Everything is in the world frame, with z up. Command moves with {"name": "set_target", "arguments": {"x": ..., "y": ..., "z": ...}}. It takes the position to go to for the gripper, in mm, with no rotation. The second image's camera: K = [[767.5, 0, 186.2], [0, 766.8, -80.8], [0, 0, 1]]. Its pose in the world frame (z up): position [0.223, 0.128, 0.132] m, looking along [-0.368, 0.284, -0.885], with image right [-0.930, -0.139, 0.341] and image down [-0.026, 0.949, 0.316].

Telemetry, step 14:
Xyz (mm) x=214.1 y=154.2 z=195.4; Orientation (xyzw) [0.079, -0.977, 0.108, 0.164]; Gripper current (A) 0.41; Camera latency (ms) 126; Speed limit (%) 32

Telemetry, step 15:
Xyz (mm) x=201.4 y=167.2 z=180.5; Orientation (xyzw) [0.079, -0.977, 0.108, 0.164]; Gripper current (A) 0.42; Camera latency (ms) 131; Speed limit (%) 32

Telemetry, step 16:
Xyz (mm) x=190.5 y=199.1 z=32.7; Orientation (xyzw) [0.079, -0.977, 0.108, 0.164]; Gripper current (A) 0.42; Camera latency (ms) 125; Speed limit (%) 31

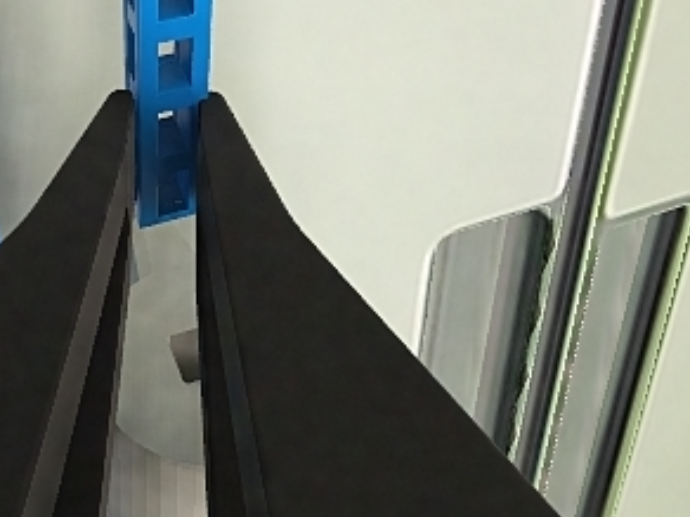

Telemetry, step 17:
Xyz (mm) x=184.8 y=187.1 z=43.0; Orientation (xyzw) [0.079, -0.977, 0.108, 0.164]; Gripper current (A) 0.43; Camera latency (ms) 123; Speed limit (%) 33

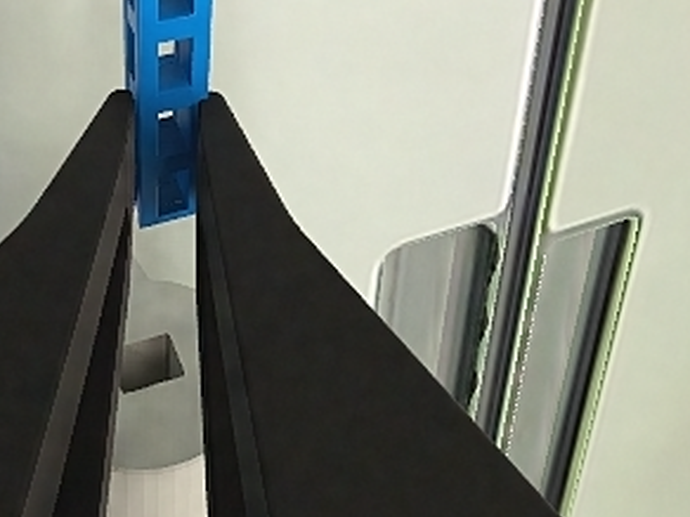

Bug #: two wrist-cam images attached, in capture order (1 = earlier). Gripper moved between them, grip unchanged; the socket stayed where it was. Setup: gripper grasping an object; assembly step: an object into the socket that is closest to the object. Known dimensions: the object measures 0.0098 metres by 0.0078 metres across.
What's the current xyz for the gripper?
x=184.8 y=187.1 z=43.0
